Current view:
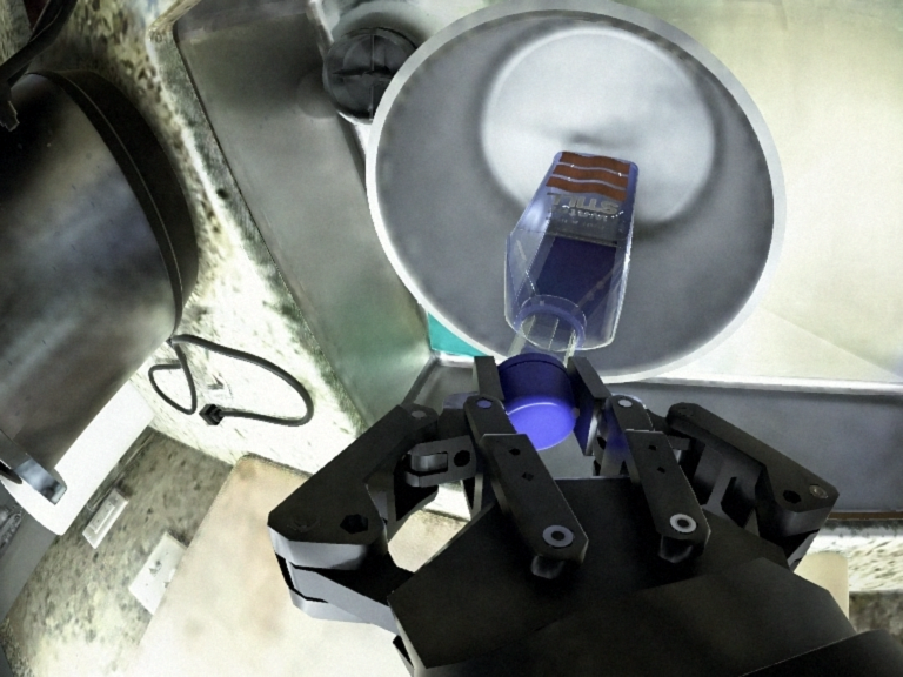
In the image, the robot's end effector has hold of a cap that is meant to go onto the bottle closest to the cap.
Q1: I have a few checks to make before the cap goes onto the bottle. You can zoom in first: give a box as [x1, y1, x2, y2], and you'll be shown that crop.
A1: [440, 310, 590, 460]
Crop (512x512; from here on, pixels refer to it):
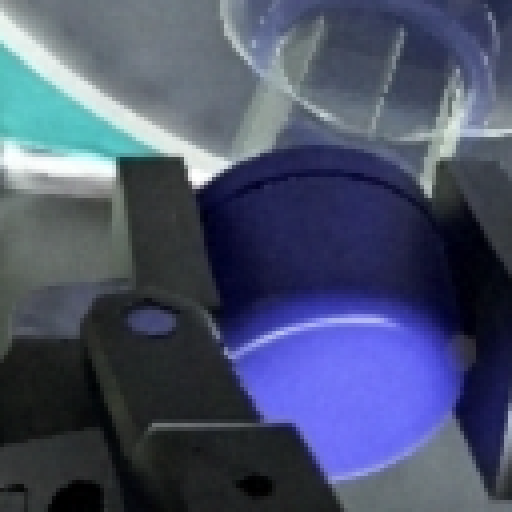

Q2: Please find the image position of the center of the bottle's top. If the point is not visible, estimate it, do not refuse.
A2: (329, 198)

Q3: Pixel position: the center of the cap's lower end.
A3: (302, 251)

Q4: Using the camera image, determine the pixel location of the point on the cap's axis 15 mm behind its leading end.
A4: (318, 350)

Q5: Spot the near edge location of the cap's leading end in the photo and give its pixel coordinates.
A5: (331, 145)

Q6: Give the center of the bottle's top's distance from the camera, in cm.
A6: 18.4 cm

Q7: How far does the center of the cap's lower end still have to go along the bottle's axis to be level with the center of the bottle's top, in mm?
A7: 11 mm

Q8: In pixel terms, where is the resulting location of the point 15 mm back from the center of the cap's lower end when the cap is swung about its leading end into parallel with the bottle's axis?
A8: (264, 352)

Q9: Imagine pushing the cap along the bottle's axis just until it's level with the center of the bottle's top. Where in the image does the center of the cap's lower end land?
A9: (326, 185)

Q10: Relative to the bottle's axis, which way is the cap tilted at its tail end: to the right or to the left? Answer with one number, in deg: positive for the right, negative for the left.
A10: +21

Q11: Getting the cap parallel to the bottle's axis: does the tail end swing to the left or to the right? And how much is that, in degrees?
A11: 21° left

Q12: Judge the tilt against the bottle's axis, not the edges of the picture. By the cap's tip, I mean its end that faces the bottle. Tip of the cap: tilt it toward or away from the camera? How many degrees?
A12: Toward, 9°

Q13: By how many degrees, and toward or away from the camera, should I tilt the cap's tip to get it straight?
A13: 9 degrees, toward the camera.
